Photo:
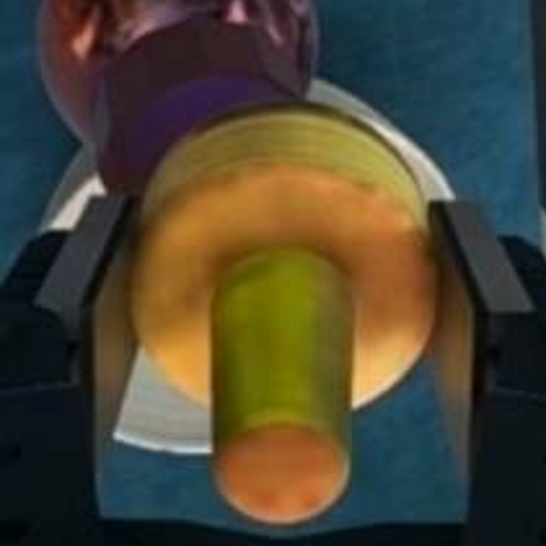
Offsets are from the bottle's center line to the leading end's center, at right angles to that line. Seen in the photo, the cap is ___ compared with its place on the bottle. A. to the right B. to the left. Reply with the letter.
A
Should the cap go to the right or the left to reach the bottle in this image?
The left
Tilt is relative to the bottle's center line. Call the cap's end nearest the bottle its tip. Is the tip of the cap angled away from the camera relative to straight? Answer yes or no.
yes
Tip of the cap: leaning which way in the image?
Right
